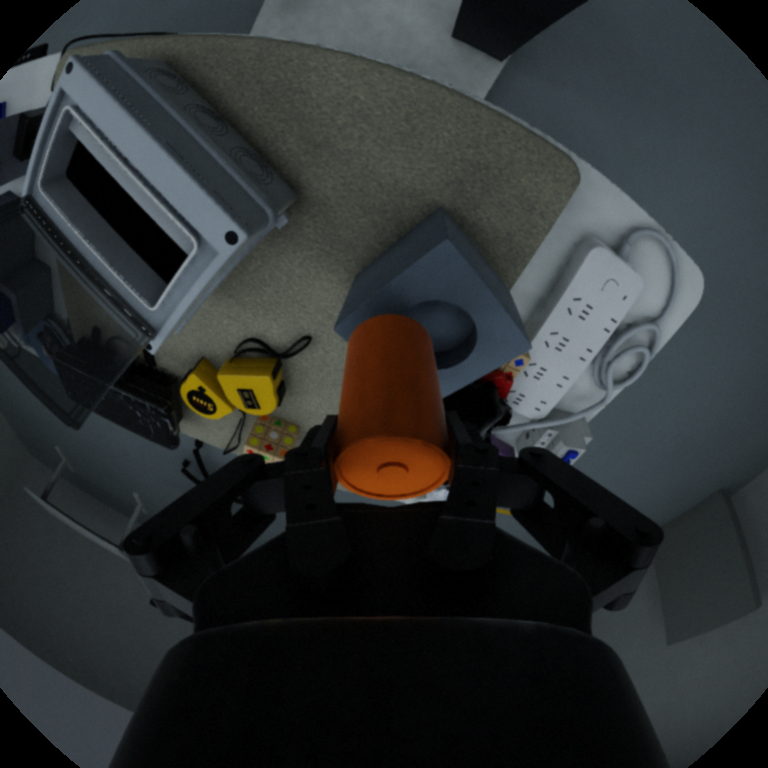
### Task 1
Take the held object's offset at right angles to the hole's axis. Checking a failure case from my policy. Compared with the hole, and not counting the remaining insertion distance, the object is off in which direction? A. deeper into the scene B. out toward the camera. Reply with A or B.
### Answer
B
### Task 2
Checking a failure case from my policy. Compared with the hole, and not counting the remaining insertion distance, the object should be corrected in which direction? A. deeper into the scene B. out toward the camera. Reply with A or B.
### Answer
A
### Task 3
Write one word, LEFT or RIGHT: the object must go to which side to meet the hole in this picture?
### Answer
RIGHT
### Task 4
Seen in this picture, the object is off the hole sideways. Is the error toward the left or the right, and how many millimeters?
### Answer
Toward the left, 26.2 mm
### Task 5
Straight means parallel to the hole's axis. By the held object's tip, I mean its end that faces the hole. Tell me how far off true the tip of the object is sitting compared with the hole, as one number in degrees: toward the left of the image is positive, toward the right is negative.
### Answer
6.1°
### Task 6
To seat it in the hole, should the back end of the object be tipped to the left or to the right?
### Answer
left
